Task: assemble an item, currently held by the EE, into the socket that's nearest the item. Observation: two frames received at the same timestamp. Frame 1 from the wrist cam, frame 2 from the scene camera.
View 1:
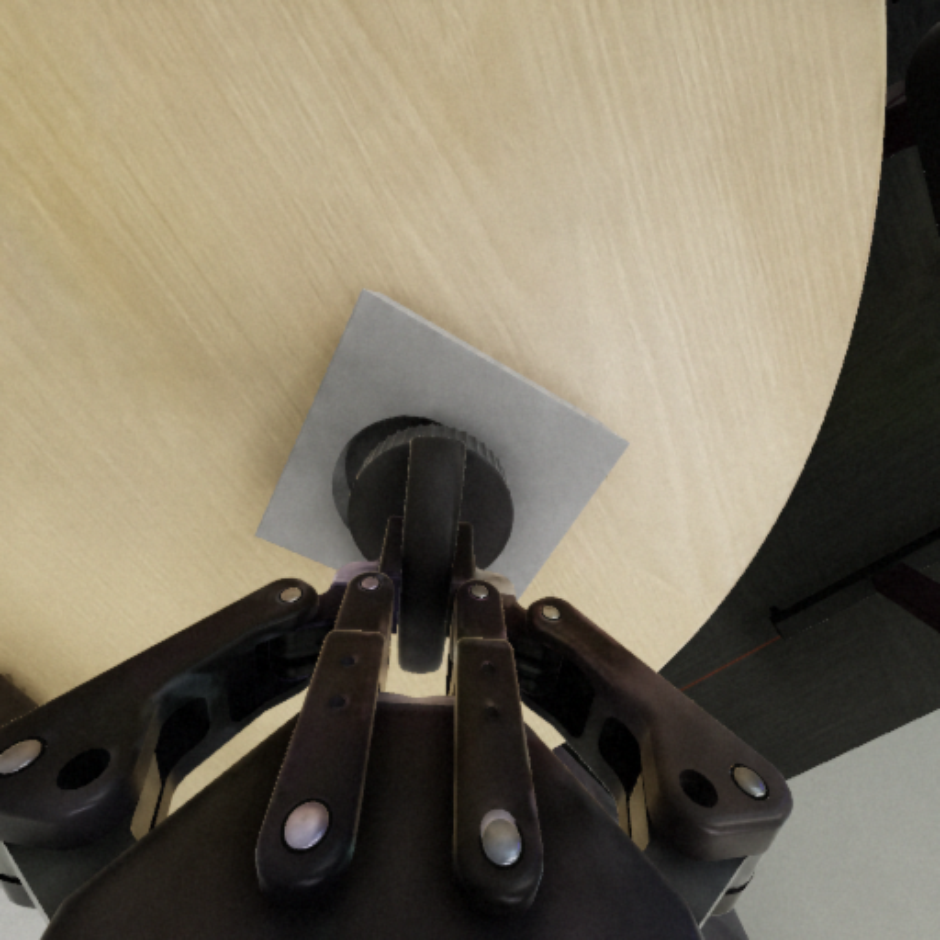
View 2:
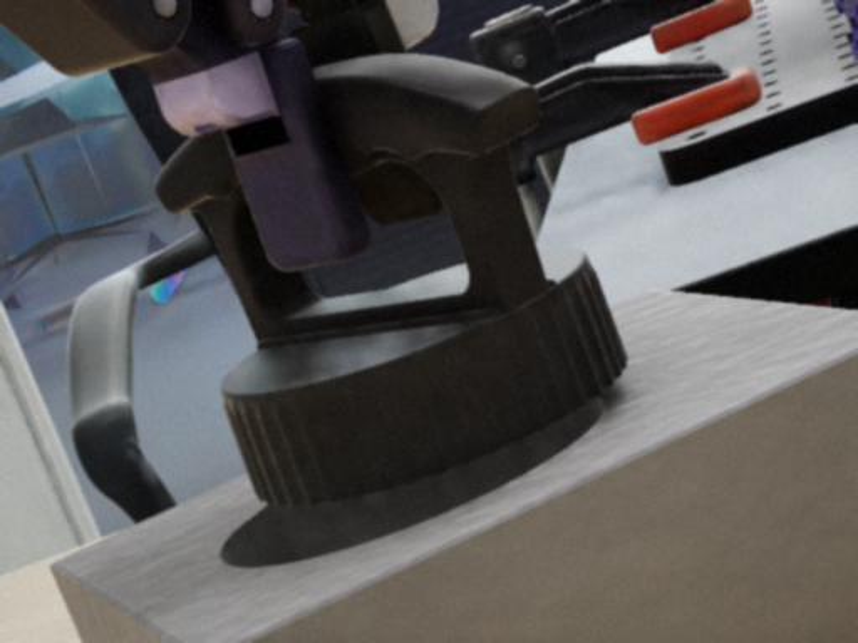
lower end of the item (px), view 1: [433, 497]
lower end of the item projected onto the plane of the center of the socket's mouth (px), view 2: [452, 452]
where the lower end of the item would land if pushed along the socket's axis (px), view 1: [433, 492]
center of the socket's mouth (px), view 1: [410, 491]
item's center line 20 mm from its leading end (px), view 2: [402, 320]

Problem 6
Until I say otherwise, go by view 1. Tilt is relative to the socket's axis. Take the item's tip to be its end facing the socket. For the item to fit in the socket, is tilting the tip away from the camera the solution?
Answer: Yes

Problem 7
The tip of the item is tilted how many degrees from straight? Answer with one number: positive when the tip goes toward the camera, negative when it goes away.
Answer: +2°
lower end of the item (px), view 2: [441, 426]
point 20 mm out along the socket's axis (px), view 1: [405, 510]
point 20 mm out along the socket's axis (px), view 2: [367, 372]
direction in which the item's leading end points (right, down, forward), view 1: [-0.05, -0.39, 0.92]

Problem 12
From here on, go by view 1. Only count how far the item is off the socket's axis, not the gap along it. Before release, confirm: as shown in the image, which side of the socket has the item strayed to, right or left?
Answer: Right

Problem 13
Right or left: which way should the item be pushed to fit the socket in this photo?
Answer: It should be pushed to the left.
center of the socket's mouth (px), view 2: [410, 478]
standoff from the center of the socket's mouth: 5.0 mm
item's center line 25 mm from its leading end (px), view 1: [431, 525]

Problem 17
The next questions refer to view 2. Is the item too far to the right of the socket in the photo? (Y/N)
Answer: Y

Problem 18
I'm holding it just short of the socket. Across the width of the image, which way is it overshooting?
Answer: To the right.
